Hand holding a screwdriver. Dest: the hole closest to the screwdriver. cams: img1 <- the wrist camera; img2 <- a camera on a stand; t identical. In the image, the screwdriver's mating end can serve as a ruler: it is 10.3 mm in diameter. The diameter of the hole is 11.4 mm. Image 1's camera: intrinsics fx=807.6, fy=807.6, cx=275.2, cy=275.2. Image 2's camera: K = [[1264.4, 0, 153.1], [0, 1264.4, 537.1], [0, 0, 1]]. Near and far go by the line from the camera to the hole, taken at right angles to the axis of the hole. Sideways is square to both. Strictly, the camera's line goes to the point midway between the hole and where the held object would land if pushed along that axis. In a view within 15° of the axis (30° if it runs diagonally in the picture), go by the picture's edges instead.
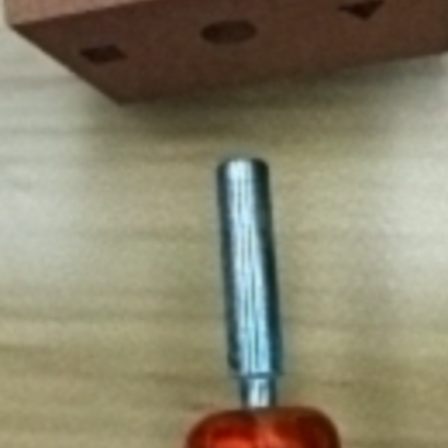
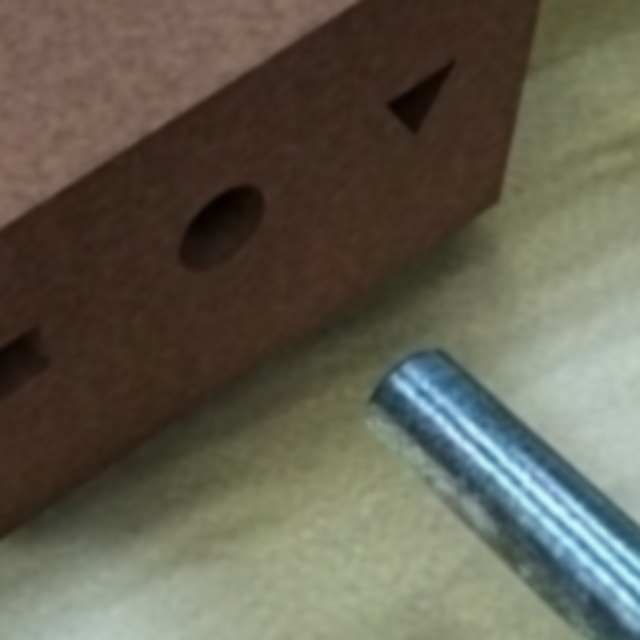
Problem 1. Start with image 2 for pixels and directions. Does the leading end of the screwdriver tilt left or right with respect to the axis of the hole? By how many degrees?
3 deg left
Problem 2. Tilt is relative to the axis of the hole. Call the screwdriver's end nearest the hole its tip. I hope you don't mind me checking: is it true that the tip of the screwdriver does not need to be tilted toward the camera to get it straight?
No
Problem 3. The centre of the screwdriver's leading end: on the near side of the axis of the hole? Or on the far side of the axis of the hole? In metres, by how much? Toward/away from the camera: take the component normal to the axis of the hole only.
0.002 m to the near side
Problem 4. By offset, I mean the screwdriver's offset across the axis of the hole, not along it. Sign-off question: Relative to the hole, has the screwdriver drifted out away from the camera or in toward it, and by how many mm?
In toward the camera, 2 mm
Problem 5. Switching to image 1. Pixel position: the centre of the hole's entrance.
(229, 32)
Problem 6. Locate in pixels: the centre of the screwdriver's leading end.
(241, 166)
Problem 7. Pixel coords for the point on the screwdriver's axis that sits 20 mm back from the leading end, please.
(249, 267)
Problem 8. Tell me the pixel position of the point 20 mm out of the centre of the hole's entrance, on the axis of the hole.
(236, 129)
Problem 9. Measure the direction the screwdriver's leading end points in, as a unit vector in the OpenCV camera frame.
[-0.08, -0.98, 0.19]
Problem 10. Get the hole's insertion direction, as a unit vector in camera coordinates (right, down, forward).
[-0.08, -0.99, 0.11]
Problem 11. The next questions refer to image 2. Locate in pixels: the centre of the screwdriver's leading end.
(403, 388)
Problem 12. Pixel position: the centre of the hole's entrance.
(222, 229)
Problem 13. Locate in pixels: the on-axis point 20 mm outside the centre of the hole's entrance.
(339, 354)
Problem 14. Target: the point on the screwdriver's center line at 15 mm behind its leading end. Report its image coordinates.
(513, 491)
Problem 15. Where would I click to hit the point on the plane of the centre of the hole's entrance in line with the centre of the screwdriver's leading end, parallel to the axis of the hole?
(228, 207)
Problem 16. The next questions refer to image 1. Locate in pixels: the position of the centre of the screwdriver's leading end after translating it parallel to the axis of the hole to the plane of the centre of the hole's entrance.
(230, 26)
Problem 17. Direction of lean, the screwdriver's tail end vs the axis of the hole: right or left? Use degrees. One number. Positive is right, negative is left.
0
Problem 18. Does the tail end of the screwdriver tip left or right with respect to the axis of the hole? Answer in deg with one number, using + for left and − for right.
0
